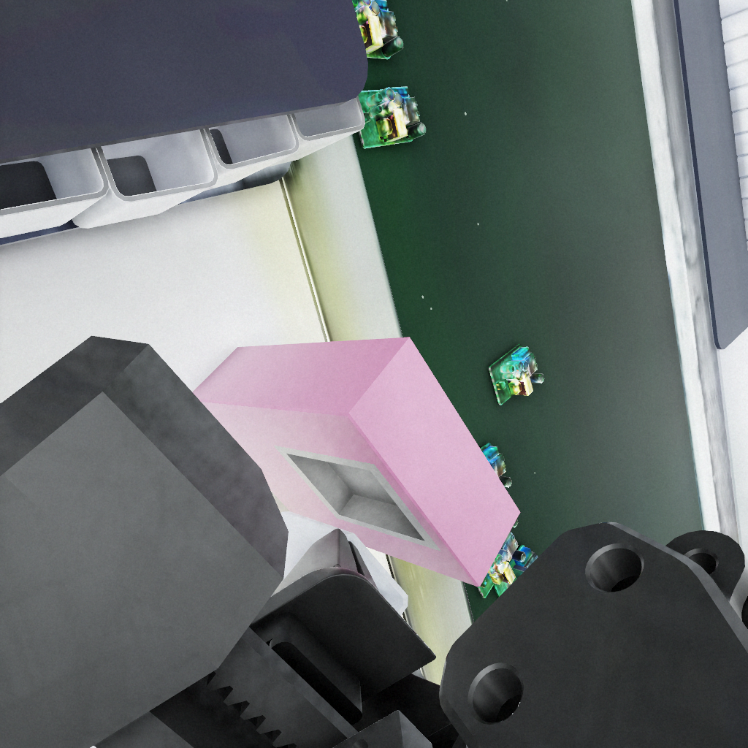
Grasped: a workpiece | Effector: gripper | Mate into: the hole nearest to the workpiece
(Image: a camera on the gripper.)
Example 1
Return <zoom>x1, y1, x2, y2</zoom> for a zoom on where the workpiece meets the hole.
<zoom>160, 410, 480, 730</zoom>
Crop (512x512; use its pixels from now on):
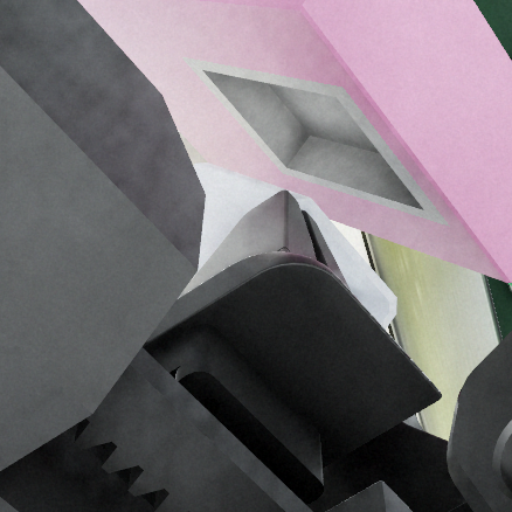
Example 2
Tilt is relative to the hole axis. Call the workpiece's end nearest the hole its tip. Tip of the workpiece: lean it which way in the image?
Left
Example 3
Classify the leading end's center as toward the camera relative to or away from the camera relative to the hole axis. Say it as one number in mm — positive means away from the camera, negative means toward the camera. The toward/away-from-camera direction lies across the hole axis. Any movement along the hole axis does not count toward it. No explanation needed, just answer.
10.6
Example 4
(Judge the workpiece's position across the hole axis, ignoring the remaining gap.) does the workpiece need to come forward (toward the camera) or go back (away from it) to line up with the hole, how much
forward, 10.6 mm
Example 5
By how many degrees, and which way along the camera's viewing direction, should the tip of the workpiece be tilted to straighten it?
2° away from the camera
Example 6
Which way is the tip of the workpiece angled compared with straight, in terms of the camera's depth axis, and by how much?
Toward the camera, 2°
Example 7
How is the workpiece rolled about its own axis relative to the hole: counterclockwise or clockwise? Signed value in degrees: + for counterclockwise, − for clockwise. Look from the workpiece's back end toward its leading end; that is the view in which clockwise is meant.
7
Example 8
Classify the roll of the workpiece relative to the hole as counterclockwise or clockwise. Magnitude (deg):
Counterclockwise, 7°
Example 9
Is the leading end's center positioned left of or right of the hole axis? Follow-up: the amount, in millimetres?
Right, 9.3 mm
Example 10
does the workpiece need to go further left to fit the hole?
yes
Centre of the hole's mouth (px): [308, 136]
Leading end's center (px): [296, 225]
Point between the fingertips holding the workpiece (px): [272, 215]
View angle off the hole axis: 72°
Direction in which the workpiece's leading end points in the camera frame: [0.61, -0.65, 0.45]
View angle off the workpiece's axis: 78°
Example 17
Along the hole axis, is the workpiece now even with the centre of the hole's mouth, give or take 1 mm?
No
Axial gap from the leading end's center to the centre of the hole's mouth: 14.8 mm
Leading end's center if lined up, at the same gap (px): [269, 190]
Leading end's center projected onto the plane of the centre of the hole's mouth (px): [332, 172]
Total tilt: 4°
